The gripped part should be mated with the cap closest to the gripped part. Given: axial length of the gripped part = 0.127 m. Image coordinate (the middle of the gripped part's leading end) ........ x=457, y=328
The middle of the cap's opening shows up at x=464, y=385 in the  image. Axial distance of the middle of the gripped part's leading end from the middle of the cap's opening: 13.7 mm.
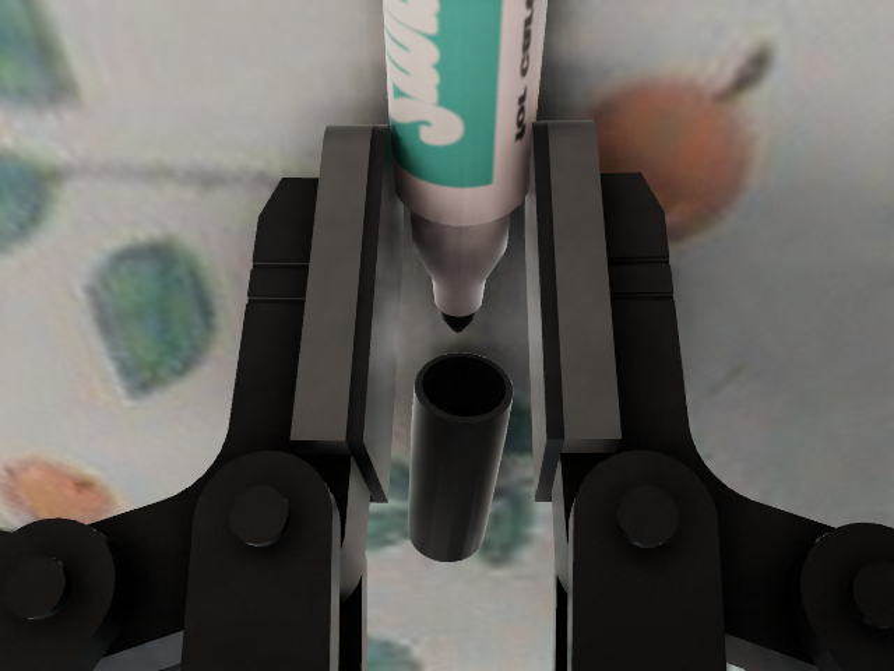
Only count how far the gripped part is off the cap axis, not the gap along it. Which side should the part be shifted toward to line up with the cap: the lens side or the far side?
the far side
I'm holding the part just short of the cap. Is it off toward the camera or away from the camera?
It's off toward the camera.
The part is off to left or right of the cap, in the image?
Left
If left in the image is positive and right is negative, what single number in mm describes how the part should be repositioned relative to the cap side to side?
-1.9 mm
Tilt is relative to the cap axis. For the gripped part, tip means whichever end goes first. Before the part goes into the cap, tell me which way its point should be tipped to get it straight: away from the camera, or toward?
Toward
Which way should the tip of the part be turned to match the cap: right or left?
Left
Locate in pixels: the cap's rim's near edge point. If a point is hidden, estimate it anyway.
x=460, y=416
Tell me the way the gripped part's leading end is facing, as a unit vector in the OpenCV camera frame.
[-0.01, 0.65, 0.76]
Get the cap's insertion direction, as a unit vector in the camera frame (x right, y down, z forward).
[-0.08, 0.74, 0.67]
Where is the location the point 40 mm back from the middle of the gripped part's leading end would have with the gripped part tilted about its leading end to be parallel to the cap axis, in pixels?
x=487, y=58
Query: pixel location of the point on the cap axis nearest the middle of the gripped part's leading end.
x=472, y=317
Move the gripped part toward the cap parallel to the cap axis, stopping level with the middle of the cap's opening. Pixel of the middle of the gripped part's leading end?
x=450, y=396
